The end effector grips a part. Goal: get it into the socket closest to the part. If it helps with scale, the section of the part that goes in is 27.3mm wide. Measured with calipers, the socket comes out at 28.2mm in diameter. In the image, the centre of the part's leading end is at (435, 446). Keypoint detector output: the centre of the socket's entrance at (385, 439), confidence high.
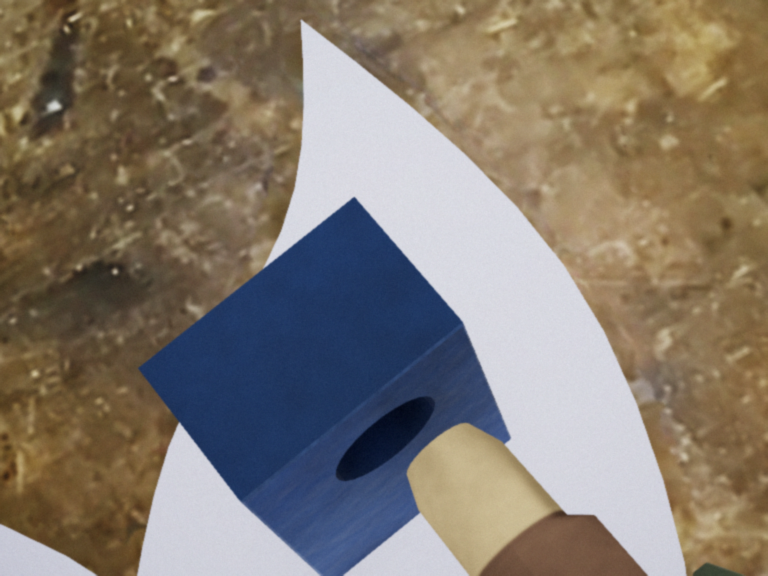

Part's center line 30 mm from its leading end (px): (521, 549)
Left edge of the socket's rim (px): (337, 479)
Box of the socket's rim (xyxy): [335, 396, 435, 481]
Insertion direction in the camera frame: [-0.60, -0.71, 0.36]
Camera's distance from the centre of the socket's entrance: 42.2 cm
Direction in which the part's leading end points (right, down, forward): [-0.61, -0.71, 0.35]
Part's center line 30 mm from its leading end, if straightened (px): (520, 549)
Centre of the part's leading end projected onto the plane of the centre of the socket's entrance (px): (407, 412)
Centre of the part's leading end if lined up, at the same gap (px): (413, 473)
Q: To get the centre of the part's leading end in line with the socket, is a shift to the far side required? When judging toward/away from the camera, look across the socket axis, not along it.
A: Yes
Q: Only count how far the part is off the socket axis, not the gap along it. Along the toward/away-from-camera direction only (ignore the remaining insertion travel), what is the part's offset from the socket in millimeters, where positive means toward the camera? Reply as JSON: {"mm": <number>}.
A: {"mm": 5.1}
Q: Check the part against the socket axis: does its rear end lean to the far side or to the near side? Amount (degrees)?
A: Far side, 1°
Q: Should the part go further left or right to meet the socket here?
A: left
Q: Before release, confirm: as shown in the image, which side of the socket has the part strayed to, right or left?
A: Right
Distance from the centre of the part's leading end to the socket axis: 9.1 mm
